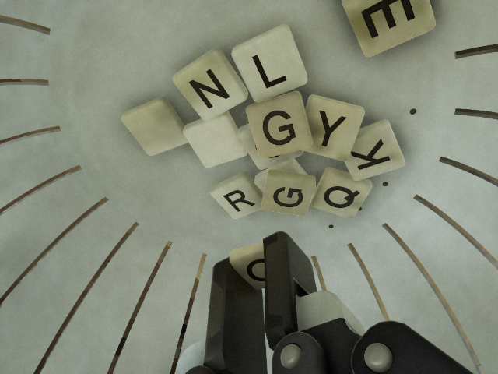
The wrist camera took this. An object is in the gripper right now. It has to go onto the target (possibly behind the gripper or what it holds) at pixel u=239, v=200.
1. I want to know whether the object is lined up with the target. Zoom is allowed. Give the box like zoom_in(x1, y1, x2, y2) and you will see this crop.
zoom_in(130, 120, 360, 350)
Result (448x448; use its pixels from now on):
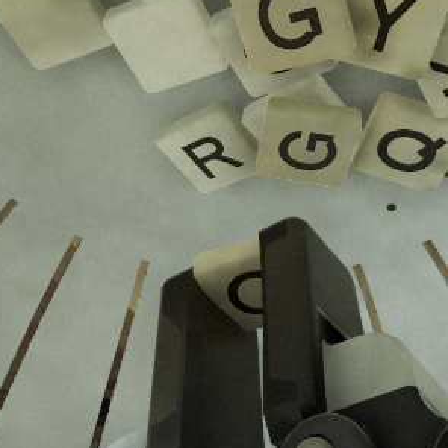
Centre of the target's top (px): (212, 156)
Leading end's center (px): (258, 274)
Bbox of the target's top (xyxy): [151, 110, 272, 196]
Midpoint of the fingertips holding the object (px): (259, 276)
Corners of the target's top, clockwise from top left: (151, 143), (223, 110), (272, 169), (202, 196)
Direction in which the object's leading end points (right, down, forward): [0.00, -0.57, 0.82]
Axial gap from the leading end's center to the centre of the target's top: 28.8 mm
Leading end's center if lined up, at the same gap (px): (192, 263)
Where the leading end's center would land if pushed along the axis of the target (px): (268, 165)
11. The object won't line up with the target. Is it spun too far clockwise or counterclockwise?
It's spun 12° too far clockwise.
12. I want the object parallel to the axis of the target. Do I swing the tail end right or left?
Left
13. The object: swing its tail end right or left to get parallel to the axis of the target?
Left
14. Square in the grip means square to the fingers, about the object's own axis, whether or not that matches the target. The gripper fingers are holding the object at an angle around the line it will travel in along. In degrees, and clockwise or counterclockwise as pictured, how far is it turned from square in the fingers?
13 degrees, clockwise
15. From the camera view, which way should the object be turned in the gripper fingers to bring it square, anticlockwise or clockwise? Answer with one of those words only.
anticlockwise
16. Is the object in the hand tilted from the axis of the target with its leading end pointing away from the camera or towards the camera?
Away
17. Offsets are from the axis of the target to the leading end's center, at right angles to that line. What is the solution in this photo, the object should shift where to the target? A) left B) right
A
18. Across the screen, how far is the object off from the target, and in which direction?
12.5 mm to the right
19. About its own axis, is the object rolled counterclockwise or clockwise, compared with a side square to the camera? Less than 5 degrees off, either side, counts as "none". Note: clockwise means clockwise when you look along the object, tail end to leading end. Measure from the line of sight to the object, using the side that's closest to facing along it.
Counterclockwise
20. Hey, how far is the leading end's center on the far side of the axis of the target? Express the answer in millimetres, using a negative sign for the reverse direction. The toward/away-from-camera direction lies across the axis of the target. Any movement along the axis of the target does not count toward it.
+0.4
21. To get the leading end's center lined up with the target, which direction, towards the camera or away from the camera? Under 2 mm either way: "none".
none
